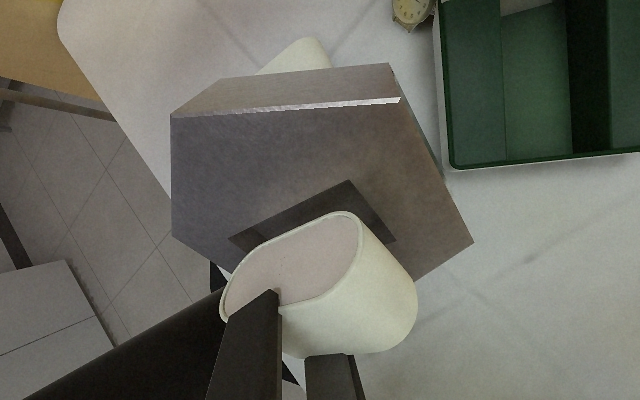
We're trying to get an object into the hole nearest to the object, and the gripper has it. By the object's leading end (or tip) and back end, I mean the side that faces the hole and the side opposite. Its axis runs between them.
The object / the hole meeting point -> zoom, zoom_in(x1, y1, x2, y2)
zoom_in(130, 40, 490, 400)
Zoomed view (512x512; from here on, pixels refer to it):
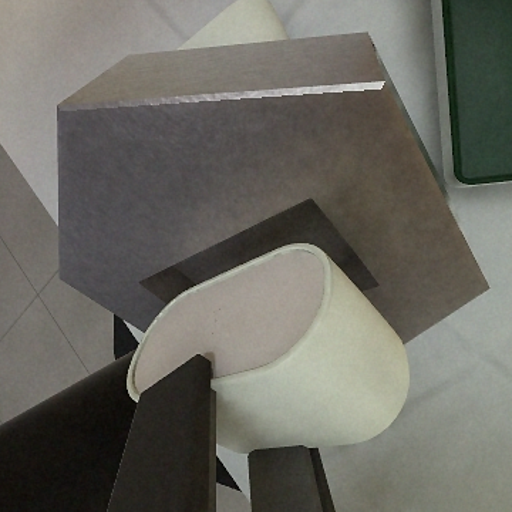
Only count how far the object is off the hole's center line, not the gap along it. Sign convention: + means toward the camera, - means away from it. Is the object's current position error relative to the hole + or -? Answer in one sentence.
The error is -.
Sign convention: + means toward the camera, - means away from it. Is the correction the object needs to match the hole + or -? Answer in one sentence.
The correction is +.
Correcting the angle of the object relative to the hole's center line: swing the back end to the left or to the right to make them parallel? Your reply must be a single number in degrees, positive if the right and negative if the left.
1
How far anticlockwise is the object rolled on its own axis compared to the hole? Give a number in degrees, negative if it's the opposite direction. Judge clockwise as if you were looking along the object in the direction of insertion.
2
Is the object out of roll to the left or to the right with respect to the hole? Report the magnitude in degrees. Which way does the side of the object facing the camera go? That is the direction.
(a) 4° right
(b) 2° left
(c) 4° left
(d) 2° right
b
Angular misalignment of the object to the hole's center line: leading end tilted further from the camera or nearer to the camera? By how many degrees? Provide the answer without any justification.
0°
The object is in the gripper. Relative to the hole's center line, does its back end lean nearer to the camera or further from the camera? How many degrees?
0°
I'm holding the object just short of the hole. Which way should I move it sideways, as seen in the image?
Left.
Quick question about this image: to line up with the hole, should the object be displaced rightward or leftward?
It should be displaced leftward.
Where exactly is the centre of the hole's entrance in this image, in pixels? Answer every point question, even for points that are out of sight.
(251, 284)
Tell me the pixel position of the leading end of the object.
(269, 303)
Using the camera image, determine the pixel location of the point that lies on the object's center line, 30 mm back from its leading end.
(255, 389)
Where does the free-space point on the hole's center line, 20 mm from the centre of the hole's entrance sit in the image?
(241, 335)
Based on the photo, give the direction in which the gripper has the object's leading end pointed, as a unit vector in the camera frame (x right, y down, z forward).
[0.13, -0.66, 0.74]
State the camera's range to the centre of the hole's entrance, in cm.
12.3 cm
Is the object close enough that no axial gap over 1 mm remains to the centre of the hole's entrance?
no
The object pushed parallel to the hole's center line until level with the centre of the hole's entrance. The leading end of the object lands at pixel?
(270, 294)
